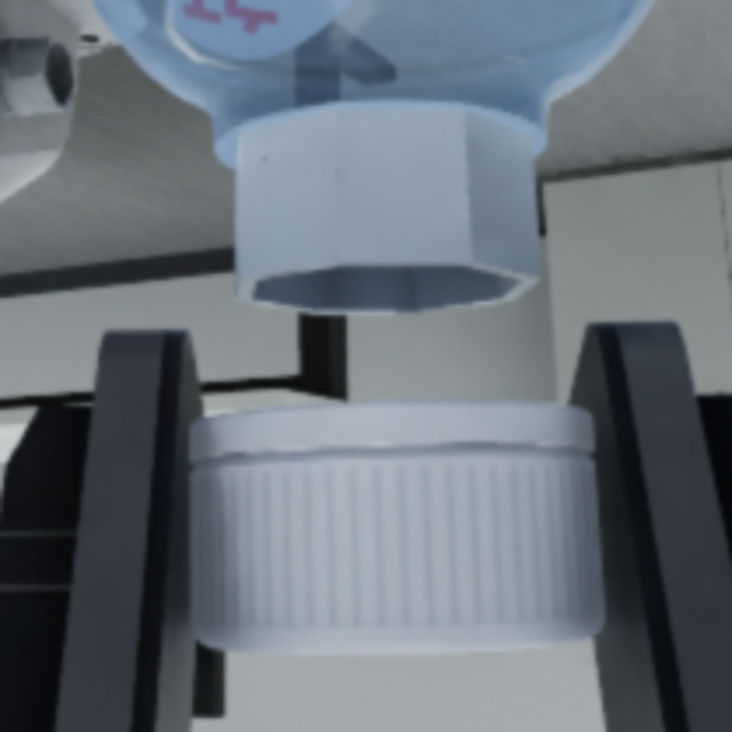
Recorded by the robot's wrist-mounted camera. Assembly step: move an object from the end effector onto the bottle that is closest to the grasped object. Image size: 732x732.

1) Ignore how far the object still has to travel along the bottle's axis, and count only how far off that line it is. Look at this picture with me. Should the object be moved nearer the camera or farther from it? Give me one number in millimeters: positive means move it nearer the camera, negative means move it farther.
-4.0 mm

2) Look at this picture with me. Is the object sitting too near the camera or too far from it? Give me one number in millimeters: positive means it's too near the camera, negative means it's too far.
+4.0 mm

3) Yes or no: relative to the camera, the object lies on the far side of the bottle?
No
